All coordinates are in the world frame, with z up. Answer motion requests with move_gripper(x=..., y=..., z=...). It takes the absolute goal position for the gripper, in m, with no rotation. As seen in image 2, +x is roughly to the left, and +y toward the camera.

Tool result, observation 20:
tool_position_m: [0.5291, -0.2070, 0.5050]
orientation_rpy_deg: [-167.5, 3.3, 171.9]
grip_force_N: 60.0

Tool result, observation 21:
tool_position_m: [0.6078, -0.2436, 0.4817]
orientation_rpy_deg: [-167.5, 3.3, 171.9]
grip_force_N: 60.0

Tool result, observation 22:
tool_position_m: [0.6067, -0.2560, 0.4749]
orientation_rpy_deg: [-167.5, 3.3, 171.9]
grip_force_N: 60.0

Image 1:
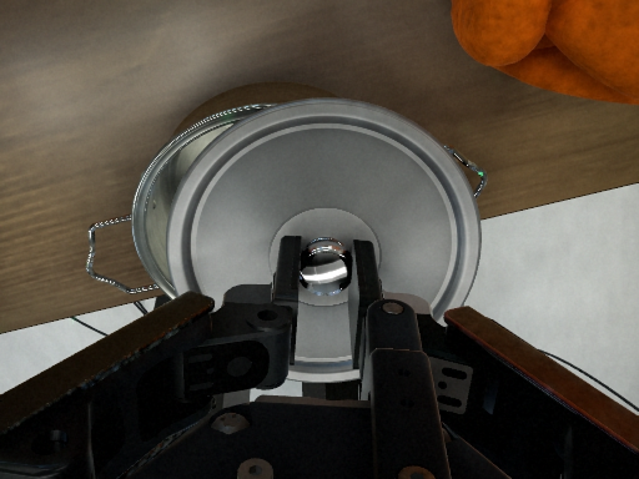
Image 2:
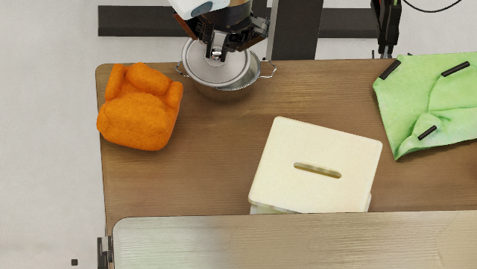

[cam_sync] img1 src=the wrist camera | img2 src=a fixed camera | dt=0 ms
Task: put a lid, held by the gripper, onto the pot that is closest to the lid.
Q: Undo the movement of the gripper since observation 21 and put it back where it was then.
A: move_gripper(x=0.6078, y=-0.2436, z=0.4817)
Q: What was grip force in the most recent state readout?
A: 60.0 N
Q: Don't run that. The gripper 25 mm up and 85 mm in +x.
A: move_gripper(x=0.6917, y=-0.2560, z=0.4999)
